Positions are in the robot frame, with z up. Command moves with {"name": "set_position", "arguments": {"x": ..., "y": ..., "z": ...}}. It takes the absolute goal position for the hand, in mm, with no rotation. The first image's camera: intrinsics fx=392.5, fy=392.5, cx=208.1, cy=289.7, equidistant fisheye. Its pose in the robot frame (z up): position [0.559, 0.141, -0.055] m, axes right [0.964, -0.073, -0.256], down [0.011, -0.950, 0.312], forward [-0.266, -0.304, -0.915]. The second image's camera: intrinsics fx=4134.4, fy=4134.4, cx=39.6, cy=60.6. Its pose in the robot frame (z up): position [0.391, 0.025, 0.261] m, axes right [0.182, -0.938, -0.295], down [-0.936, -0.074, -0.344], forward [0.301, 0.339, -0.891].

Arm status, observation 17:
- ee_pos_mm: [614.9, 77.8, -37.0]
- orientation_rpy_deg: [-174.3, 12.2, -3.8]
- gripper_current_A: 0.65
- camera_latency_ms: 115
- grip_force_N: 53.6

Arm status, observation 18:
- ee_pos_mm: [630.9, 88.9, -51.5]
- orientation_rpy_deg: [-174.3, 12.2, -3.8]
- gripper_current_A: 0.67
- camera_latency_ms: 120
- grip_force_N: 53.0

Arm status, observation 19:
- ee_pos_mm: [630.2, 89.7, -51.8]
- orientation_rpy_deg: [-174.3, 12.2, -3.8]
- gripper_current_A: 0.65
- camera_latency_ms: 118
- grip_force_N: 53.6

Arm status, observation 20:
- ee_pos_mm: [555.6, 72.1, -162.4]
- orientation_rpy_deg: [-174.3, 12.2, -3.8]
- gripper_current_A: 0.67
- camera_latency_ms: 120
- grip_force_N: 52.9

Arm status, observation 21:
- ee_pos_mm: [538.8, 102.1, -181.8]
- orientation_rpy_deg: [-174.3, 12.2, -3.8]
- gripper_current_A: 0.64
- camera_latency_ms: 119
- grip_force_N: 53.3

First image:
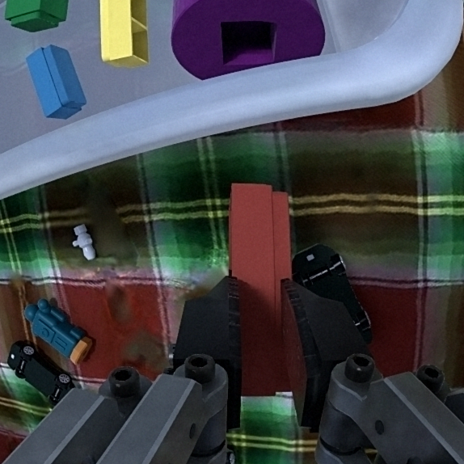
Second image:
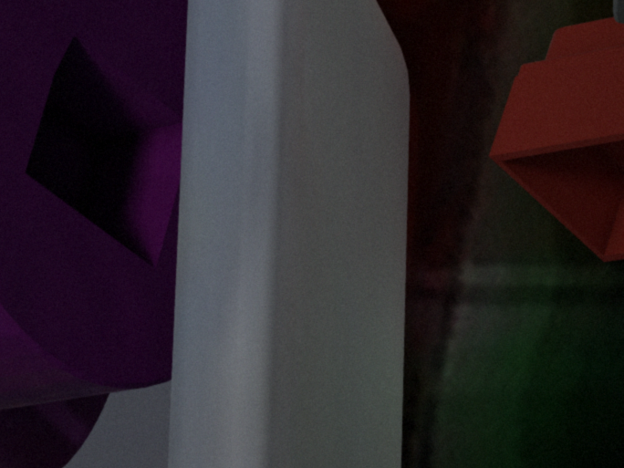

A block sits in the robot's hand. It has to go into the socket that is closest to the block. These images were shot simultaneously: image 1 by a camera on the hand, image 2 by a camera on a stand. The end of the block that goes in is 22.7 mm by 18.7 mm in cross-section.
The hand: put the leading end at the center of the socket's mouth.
{"name": "set_position", "arguments": {"x": 538.0, "y": 163.1, "z": -196.8}}

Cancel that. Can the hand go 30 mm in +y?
{"name": "set_position", "arguments": {"x": 538.8, "y": 132.1, "z": -181.8}}
